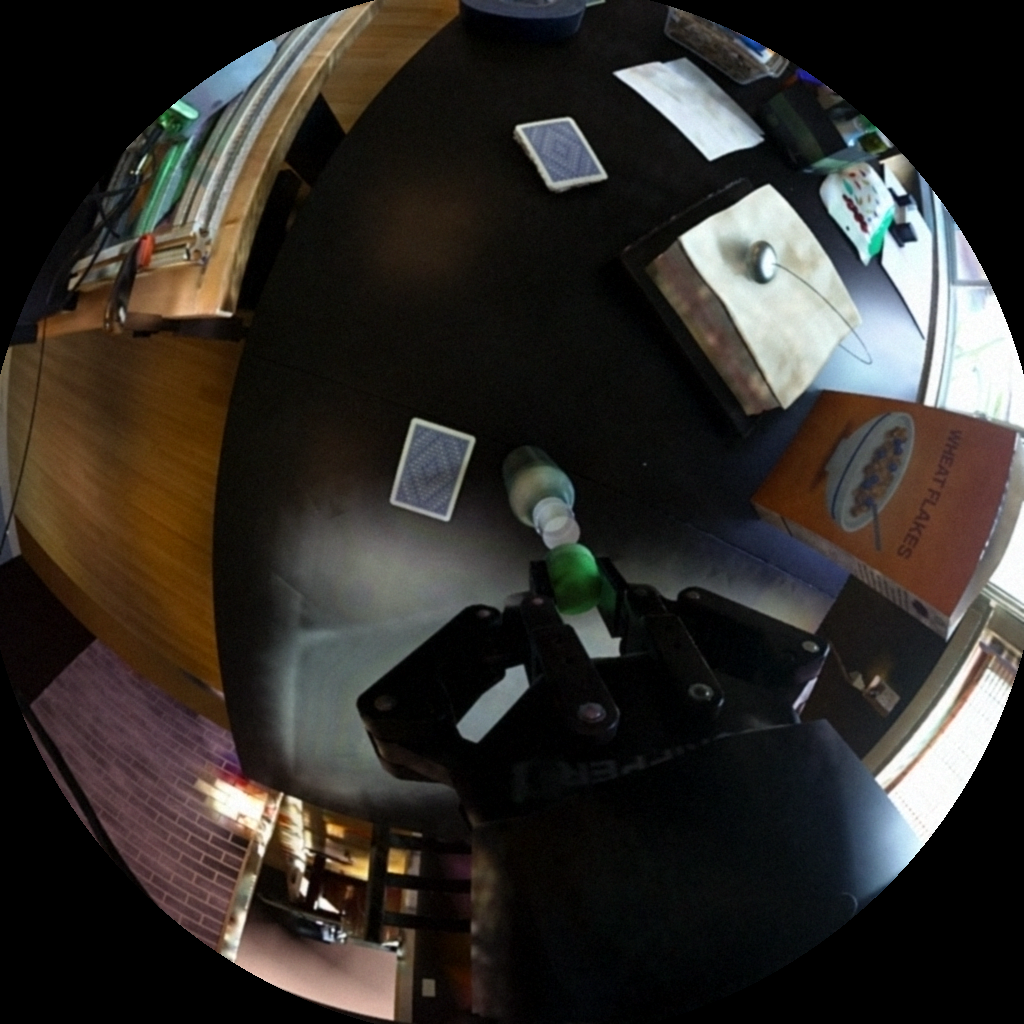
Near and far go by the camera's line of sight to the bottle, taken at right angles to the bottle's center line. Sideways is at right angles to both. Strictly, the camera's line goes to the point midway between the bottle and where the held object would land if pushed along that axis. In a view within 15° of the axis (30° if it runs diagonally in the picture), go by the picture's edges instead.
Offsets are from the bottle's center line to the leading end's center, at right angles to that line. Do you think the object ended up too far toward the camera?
No

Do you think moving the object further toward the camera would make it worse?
No

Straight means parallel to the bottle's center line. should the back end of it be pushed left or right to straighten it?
right

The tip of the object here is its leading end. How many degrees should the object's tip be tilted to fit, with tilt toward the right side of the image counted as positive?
-5°

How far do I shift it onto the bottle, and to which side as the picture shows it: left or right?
4 mm to the right

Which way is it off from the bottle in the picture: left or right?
Left

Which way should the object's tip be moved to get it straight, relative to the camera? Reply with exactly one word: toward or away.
away

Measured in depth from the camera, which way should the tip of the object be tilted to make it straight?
Away from the camera
